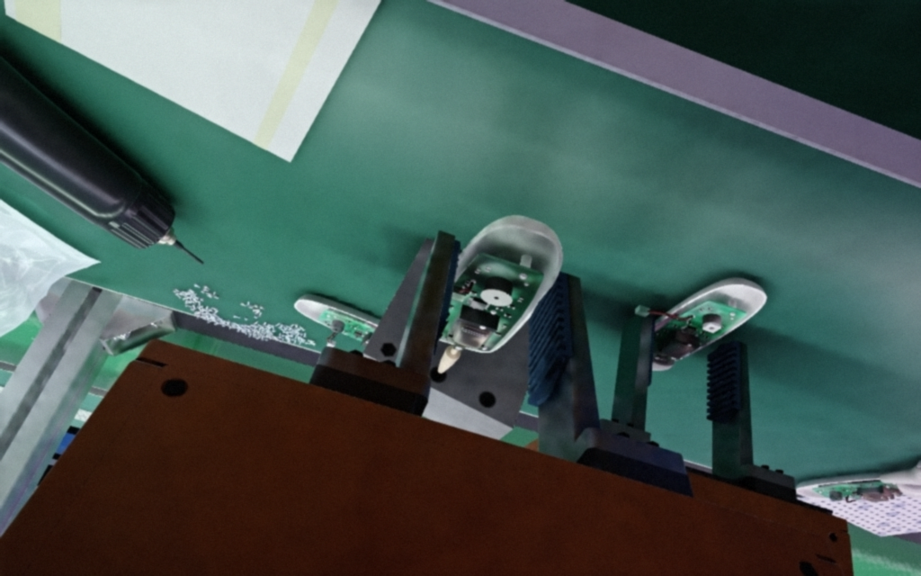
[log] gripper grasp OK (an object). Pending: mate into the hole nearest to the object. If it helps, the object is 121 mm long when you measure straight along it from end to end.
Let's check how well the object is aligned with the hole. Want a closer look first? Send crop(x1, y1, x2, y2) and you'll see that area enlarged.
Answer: crop(380, 320, 480, 420)
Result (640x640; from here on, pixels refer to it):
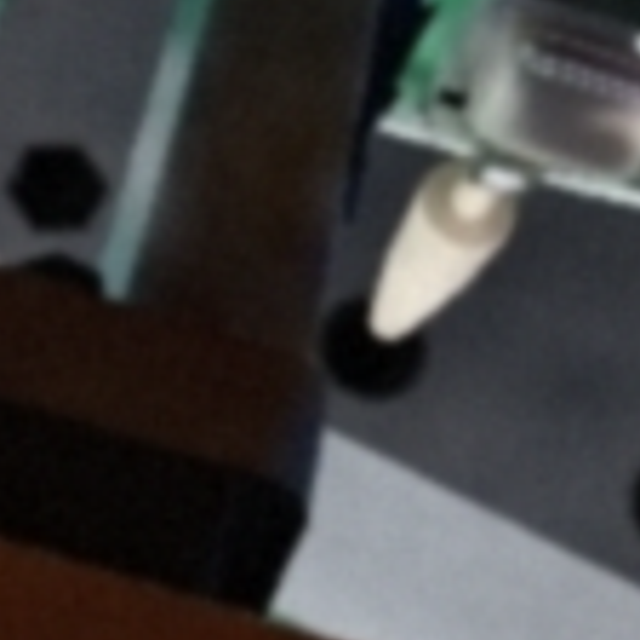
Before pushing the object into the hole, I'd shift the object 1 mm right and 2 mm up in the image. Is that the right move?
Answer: Yes. It's already straight, so go ahead.
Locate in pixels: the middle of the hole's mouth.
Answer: (371, 348)
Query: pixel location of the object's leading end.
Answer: (388, 322)
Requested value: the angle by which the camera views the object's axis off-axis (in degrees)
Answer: 23
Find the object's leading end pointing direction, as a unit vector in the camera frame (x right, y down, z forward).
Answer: [-0.25, 0.45, 0.86]
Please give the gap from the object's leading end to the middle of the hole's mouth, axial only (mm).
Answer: 10
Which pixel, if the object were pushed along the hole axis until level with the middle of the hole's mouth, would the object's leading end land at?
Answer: (358, 367)
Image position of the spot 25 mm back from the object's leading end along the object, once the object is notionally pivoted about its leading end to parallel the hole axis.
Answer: (469, 199)
